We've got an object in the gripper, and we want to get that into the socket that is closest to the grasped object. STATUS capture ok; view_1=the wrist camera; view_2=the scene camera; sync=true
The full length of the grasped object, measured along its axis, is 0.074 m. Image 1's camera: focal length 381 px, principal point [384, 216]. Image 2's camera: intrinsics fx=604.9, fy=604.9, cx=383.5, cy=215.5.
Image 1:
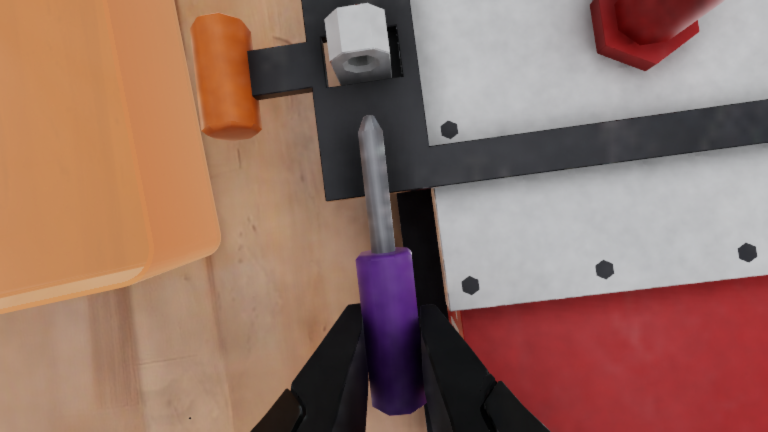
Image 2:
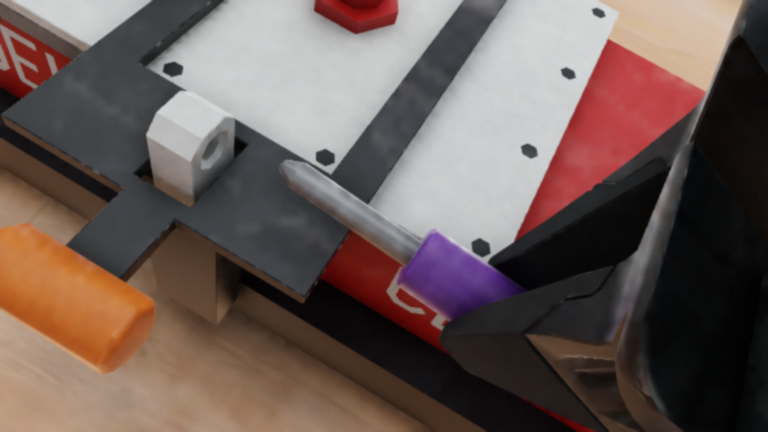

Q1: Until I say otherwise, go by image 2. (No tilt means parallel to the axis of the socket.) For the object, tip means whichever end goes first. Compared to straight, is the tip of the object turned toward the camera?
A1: Yes

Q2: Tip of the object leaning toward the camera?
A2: Yes

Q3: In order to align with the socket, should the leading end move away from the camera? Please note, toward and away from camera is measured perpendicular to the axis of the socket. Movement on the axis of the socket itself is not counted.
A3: Yes

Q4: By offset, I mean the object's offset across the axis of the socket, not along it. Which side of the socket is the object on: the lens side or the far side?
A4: the lens side

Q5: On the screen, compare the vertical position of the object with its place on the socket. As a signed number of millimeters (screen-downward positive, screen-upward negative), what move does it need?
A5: +5 mm

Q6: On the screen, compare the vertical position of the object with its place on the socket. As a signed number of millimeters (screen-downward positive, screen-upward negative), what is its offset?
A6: -5 mm

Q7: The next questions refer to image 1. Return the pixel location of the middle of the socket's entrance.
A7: [361, 64]

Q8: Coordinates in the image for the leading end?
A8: [368, 115]

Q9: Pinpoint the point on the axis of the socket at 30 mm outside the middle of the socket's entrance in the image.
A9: [375, 173]

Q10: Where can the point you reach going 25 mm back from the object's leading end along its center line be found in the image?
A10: [379, 215]

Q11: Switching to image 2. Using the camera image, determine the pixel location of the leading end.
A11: [281, 164]

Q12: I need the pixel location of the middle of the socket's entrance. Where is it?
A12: [214, 149]

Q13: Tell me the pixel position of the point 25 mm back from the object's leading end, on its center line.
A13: [378, 230]

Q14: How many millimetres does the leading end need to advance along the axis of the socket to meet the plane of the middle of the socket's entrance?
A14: 17 mm

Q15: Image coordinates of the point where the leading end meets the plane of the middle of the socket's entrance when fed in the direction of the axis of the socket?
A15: [216, 125]

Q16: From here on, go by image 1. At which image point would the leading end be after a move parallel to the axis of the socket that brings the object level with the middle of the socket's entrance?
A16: [360, 50]
